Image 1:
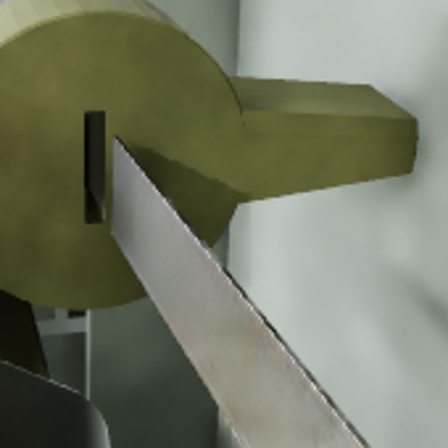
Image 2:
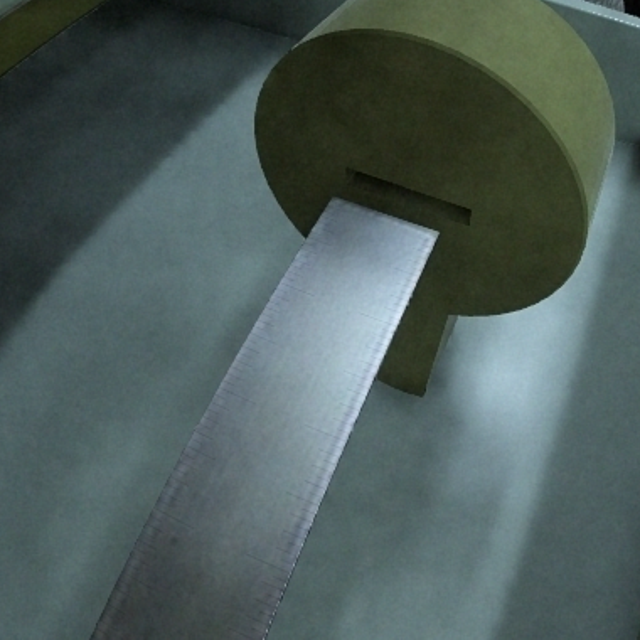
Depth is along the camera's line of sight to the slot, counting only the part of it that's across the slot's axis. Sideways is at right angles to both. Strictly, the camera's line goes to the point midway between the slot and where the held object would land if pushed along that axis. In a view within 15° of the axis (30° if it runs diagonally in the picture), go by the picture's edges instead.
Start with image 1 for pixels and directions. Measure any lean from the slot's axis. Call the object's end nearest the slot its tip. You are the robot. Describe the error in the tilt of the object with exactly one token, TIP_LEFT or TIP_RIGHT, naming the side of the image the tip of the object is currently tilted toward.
TIP_LEFT
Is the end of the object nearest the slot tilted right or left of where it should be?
left
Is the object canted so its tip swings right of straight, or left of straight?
Left
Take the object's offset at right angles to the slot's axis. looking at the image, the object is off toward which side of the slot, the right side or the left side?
the right side
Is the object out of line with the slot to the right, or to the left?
right
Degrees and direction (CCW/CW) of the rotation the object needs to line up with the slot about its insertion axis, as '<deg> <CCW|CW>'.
2 CCW
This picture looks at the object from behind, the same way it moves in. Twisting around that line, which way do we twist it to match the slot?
Counterclockwise.
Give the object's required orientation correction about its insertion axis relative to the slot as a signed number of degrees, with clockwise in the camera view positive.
-2°
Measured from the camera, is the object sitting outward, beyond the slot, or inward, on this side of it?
Outward
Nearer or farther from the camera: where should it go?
nearer
